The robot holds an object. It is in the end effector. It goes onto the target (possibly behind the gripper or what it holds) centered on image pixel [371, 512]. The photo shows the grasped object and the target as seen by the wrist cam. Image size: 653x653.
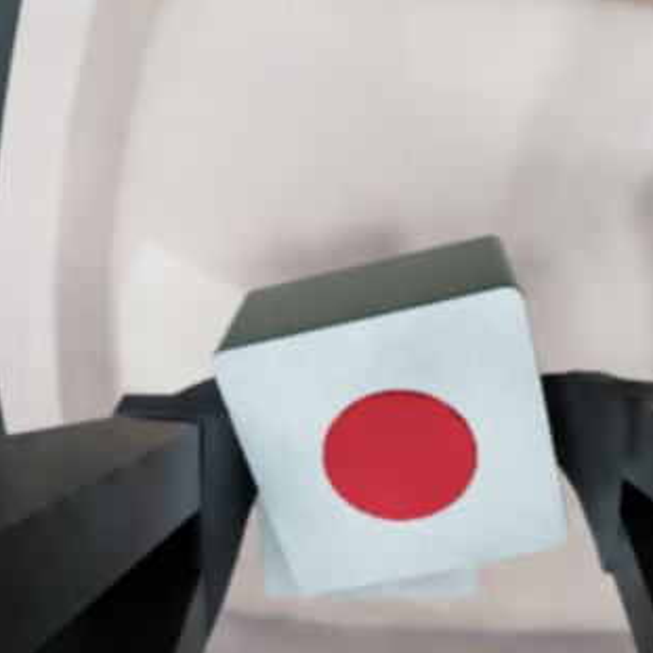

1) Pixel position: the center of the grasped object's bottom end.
(401, 380)
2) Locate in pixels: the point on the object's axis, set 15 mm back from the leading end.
(400, 433)
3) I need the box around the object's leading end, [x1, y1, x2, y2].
[240, 229, 548, 507]
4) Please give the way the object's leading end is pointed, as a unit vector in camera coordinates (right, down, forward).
[-0.03, -0.33, 0.94]
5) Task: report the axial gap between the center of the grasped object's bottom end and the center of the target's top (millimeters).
2.8
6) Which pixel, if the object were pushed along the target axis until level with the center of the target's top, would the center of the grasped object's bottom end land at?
(400, 372)
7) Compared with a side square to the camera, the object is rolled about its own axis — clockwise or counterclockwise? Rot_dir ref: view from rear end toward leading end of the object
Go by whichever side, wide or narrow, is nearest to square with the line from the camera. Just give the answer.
counterclockwise
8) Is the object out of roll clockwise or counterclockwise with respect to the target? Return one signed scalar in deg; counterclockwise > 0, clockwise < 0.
15.6
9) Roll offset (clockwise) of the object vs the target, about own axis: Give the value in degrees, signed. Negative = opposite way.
-15.6
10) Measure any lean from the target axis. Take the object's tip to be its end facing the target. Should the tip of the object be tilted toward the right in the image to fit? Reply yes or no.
no
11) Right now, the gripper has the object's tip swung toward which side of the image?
Right
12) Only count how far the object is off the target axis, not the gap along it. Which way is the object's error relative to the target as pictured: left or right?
Right
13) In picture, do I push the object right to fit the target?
No
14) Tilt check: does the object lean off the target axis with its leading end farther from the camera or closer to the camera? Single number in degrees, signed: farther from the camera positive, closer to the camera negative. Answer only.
-1.1
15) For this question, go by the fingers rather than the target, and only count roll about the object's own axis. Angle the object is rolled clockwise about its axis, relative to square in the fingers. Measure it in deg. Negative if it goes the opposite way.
-13.2
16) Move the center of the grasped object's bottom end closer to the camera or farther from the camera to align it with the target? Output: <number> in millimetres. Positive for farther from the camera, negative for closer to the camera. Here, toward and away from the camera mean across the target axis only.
24.3
